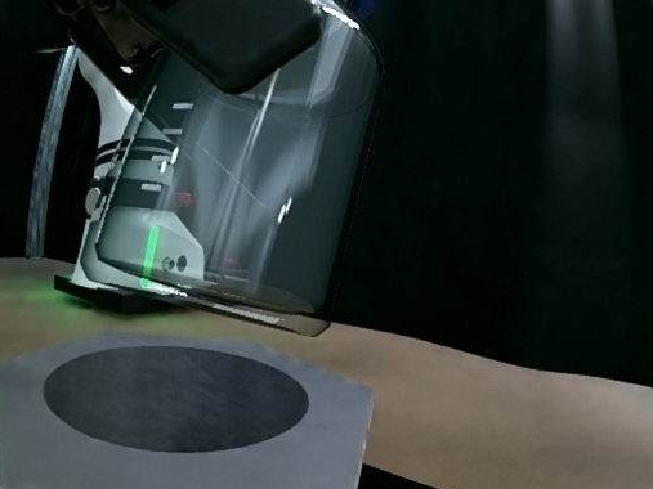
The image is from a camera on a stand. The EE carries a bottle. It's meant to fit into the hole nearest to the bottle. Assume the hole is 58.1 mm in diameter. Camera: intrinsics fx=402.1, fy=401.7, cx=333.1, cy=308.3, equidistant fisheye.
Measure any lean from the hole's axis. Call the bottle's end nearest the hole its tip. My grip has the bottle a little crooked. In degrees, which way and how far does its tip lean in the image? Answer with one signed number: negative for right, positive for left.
10°

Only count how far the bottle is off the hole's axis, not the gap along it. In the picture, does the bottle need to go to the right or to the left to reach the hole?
It needs to go to the left.

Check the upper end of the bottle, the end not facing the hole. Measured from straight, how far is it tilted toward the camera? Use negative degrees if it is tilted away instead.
-10°

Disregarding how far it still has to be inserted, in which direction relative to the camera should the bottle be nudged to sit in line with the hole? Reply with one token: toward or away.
toward

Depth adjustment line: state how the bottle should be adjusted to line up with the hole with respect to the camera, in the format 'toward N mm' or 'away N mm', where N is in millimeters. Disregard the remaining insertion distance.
toward 1.9 mm

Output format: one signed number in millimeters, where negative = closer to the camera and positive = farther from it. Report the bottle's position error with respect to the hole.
1.9
